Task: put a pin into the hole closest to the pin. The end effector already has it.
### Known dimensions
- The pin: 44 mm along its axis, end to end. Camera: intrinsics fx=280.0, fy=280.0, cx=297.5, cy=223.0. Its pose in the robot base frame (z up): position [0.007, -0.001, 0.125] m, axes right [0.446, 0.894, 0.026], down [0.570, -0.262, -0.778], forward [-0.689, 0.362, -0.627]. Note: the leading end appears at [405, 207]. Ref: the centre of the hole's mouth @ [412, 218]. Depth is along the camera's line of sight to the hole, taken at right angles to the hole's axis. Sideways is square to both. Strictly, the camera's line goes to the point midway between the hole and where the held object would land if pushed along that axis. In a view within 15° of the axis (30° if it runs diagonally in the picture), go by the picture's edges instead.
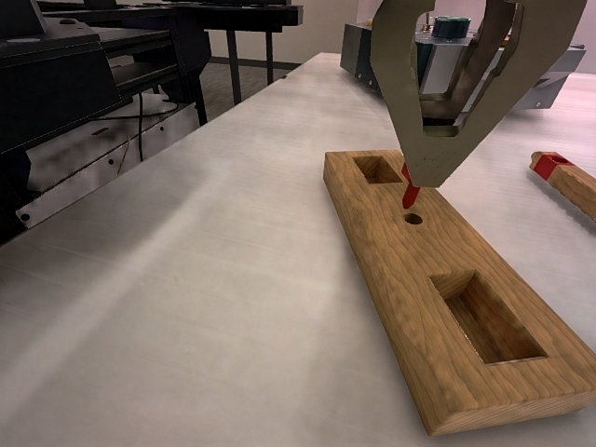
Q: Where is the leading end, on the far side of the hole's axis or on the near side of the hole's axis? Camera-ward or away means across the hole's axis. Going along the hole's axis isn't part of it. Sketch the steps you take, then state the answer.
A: Leading end at [405, 207], hole at [412, 218]
Gap along the axis ≈ 3.9 mm
Pushed straight in, it lands at [403, 213]
Its miss has a component of 3.0 px to the far side
Scale that way ≈ 0.95 px/mm
Offset = 3.0 / 0.95 = 3.2 mm
So: Far side

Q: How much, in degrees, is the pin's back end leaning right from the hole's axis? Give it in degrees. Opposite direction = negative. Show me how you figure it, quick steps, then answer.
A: Leading end at [405, 207]
10 mm back along its center line: [410, 194]
If it were straight, that would be at [410, 193]
The difference has a component of 1.1 px right
At about 1.87 px/mm, that's 1.1 / 1.87 = 0.6 mm
Its back end leans asin(0.6 / 10) = 3° that way, so its leading end points left
So: 3

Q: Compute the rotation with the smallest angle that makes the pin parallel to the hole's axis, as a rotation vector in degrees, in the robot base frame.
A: [-1, -5, 0]

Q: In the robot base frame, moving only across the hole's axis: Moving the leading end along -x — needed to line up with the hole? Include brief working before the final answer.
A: Move right ≈ 5.8 mm, along [0.81, 0.59, 0.00]
Move to the far side ≈ -3.2 mm, along [-0.59, 0.81, 0.00]
x: 5.8 × 0.81 + -3.2 × -0.59 = 6.6 mm
So: No

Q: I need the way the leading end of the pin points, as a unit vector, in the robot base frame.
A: [-0.09, 0.02, -1.00]

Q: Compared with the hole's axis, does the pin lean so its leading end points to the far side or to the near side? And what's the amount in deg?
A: 4 degrees to the far side

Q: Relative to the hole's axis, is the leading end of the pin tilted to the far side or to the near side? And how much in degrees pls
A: 4 degrees to the far side
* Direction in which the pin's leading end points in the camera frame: [-0.04, 0.72, 0.69]
